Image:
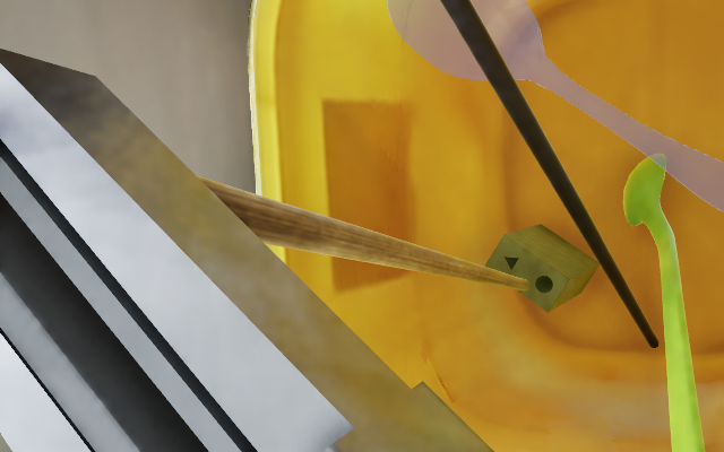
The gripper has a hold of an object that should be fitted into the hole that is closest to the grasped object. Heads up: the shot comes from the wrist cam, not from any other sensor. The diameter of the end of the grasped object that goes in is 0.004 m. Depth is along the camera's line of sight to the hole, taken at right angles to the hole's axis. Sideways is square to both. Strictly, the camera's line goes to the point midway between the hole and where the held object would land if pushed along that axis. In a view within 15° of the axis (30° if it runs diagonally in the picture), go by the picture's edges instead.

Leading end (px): x=525, y=285
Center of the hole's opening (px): x=544, y=284
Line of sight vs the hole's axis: 19°
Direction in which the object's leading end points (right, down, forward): [0.42, 0.13, 0.90]
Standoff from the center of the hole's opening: 9.4 mm
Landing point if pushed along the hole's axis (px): x=534, y=281
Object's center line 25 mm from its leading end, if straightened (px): x=496, y=298
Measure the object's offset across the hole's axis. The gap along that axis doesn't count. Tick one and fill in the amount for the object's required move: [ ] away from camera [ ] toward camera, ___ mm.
Toward camera, 2.3 mm
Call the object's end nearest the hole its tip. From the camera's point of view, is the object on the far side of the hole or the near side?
The far side
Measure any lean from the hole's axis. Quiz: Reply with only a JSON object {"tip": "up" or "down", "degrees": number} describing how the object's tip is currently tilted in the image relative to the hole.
{"tip": "down", "degrees": 9}
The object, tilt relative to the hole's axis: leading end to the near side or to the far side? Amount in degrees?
9° to the far side
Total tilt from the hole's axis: 13°
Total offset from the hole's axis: 3.2 mm
